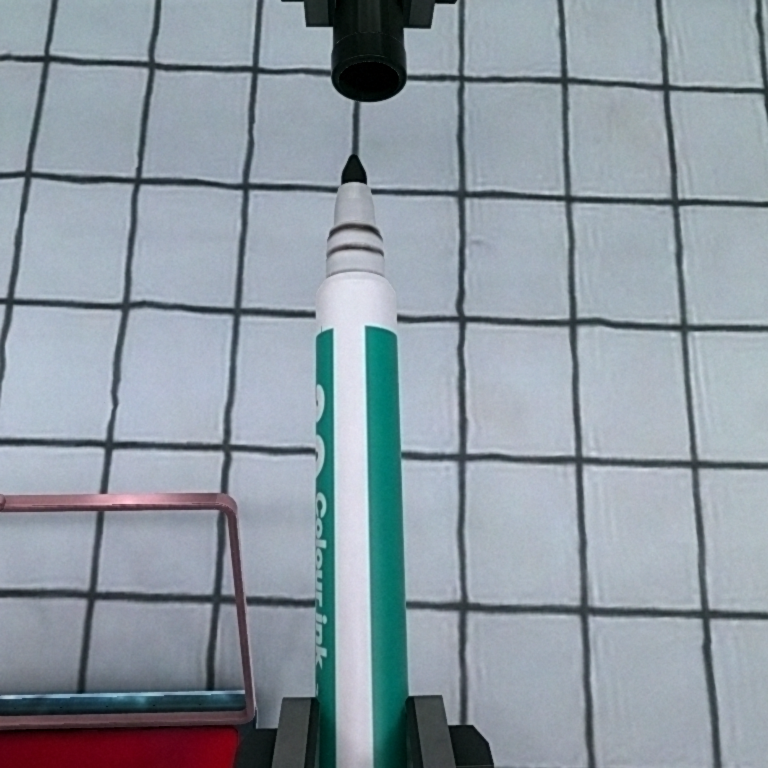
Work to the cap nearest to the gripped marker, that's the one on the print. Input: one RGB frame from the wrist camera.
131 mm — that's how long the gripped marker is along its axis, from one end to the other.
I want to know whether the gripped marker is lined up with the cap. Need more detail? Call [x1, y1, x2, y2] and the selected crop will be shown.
[180, 10, 470, 300]
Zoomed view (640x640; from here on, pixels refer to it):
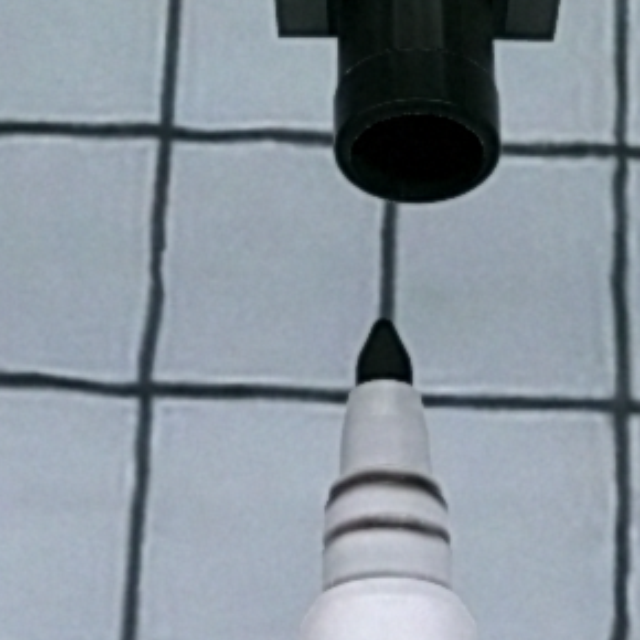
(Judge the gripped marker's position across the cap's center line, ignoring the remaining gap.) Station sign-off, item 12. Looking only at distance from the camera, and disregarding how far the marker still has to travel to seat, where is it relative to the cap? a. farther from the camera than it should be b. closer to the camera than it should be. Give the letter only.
a
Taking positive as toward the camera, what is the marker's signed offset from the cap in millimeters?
-3.6 mm
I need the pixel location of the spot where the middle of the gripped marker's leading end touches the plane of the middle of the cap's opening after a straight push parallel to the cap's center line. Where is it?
(381, 180)
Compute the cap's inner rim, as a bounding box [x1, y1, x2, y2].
[351, 114, 484, 197]
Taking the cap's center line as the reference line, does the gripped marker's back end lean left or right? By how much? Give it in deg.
0°
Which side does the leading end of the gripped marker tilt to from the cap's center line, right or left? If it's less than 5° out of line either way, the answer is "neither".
neither
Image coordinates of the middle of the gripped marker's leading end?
(383, 321)
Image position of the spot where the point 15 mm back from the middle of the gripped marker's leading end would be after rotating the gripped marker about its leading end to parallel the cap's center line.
(384, 463)
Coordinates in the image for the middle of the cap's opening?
(417, 157)
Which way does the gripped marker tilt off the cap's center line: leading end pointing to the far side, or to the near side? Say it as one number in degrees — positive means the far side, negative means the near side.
-1
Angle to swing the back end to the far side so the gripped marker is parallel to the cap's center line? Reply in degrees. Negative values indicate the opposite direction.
-1
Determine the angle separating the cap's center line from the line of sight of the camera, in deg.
54
